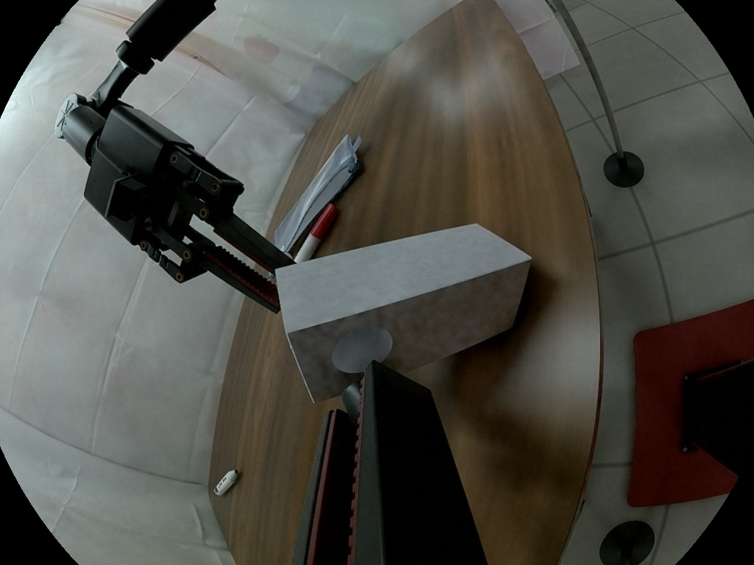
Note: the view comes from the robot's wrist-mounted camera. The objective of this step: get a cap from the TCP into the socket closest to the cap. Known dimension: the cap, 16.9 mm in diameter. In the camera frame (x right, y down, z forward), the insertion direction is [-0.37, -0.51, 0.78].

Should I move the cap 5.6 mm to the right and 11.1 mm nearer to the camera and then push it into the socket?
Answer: Not yet. Tilt the cap's rear end 6 deg to the left and 7 deg nearer to the camera, pivoting on its leading end. Then make that move, and slide it straight in.
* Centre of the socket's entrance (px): [363, 351]
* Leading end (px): [362, 389]
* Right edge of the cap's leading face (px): [383, 377]
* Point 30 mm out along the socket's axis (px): [401, 426]
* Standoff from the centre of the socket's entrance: 6.3 mm
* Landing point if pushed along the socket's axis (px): [356, 376]
